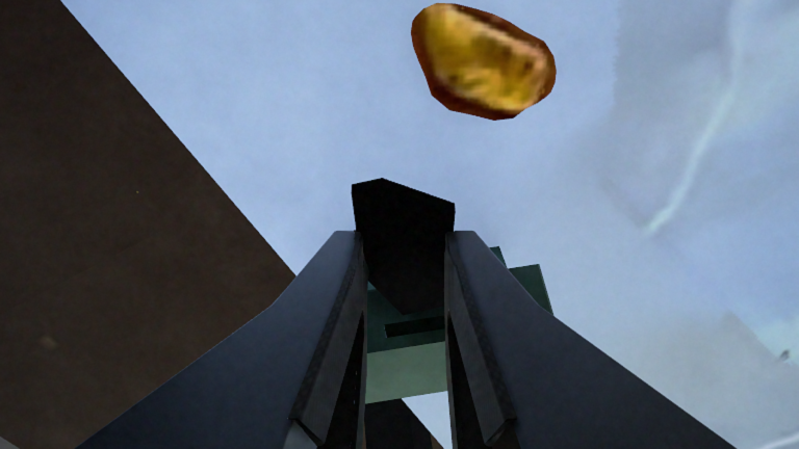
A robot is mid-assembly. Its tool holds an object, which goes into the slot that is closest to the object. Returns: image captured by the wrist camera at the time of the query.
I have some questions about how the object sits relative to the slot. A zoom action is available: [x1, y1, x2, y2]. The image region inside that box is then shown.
[320, 150, 530, 360]
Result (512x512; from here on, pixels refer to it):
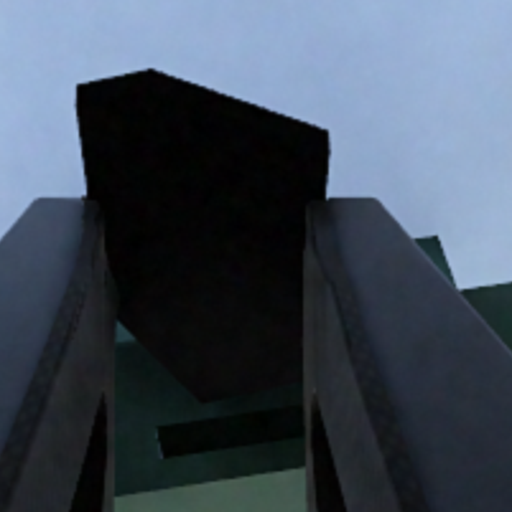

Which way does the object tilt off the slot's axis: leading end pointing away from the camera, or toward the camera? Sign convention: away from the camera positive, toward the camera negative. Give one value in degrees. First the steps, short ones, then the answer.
Leading end at (235, 392)
30 mm back along its center line: (175, 153)
If it were straight, that would be at (211, 199)
The difference has a component of 52.6 px away from the camera
At about 12.62 px/mm, that's 52.6 / 12.62 = 4.2 mm
Its rear end leans asin(4.2 / 30) = 8° that way, so its leading end points toward the camera
=> -8

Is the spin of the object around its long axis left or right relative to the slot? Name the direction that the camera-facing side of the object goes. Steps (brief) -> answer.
Across its leading end, its midline runs from (195, 395) to (275, 388)
Matched to the slot, that would run from (195, 399) to (275, 384)
So it's rolled about 7° left
=> left

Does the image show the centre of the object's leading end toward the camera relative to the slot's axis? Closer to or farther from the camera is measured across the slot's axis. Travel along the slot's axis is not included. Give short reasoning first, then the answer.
Leading end at (235, 392), slot at (262, 426)
Gap along the axis ≈ 3.0 mm
Pushed straight in, it lands at (237, 407)
Its miss has a component of 21.9 px away from the camera
Scale that way ≈ 11.16 px/mm
Offset = 21.9 / 11.16 = 2.0 mm
=> no

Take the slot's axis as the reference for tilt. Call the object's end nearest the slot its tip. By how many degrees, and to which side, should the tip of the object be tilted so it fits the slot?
4° to the left

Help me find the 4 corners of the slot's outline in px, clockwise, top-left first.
(155, 426), (363, 394), (370, 426), (159, 459)

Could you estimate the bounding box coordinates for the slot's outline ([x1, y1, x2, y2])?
[155, 394, 370, 459]

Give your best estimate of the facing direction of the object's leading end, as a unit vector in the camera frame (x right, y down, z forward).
[0.15, 0.63, 0.76]

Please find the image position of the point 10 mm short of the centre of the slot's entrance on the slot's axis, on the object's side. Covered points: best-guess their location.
(257, 374)

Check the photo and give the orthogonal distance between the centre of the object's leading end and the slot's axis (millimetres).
2.7
